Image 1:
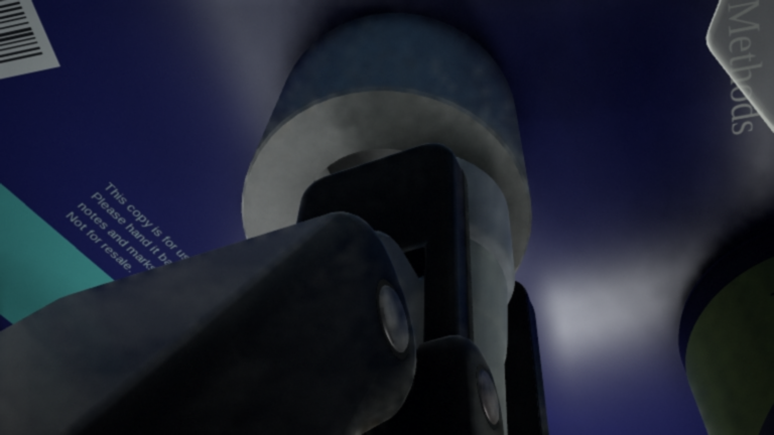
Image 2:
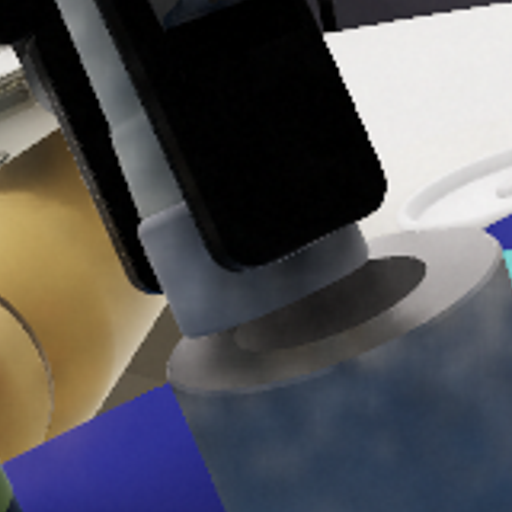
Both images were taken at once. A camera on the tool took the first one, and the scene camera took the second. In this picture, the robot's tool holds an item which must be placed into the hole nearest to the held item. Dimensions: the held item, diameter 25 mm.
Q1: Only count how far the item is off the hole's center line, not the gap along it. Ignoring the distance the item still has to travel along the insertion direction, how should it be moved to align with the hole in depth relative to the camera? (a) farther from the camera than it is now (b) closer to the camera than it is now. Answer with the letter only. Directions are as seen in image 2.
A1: a
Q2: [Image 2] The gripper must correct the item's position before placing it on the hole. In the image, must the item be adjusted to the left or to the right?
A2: To the right
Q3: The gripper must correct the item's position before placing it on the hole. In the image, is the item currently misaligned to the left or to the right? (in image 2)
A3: To the left
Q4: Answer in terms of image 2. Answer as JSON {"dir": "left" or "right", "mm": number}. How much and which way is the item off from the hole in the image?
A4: {"dir": "left", "mm": 5.8}
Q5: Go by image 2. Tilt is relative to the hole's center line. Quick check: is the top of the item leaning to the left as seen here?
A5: Yes.
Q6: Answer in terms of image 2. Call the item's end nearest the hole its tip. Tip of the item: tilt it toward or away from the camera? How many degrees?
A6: Away, 10°
